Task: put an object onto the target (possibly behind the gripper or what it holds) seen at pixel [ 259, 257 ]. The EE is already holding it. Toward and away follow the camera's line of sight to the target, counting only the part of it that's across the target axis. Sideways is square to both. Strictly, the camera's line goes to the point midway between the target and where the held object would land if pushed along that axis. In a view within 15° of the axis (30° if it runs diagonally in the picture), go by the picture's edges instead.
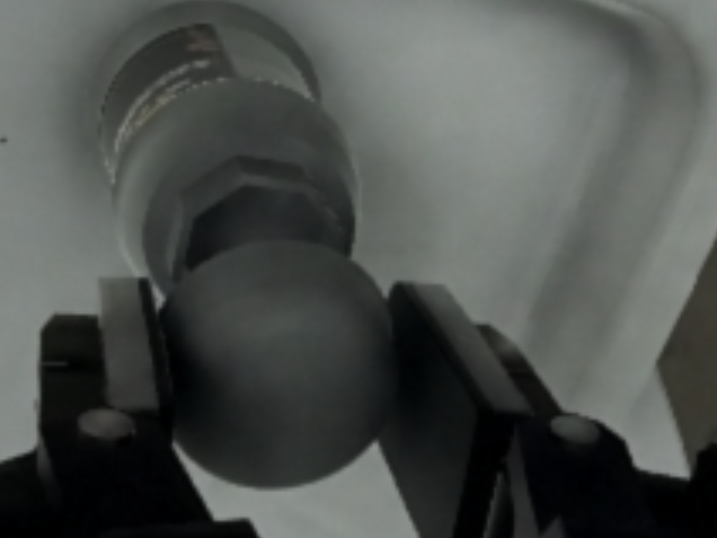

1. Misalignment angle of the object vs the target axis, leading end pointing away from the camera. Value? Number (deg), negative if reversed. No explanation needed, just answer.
-5.8
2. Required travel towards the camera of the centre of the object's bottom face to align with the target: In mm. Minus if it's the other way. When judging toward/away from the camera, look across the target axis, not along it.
3
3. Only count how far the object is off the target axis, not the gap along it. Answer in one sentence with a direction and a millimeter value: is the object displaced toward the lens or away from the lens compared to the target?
It is displaced 3 mm away from the lens.
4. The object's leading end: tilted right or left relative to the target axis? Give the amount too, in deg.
Right, 2.4°
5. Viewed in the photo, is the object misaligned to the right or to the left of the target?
Left
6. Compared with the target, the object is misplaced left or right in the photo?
Left
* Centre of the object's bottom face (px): (271, 350)
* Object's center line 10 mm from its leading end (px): (283, 396)
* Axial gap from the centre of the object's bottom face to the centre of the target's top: 22 mm
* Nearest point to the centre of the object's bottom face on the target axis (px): (285, 325)
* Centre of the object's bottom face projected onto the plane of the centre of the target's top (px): (246, 280)
